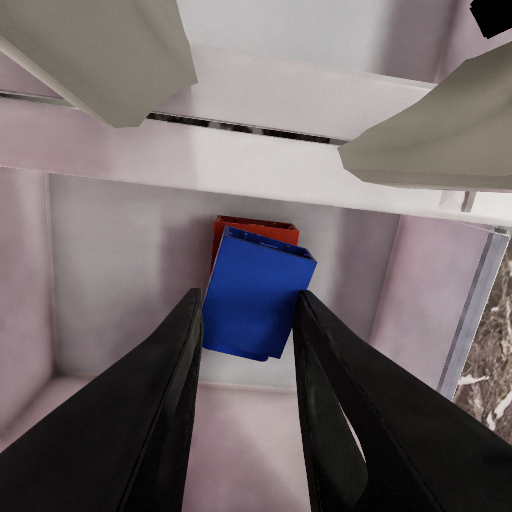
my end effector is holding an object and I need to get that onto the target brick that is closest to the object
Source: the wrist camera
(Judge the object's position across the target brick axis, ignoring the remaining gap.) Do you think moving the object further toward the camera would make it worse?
No

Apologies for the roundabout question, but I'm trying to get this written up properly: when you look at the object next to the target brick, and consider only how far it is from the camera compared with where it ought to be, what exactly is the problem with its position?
It's too far from the camera

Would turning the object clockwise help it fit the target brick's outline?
No.

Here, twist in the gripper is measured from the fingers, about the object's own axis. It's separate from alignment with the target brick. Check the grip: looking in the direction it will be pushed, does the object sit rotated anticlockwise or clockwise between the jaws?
It sits rotated clockwise between the jaws.

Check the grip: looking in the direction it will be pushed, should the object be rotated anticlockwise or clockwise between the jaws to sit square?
It should be rotated anticlockwise between the jaws.

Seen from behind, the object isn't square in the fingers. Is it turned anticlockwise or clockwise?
clockwise
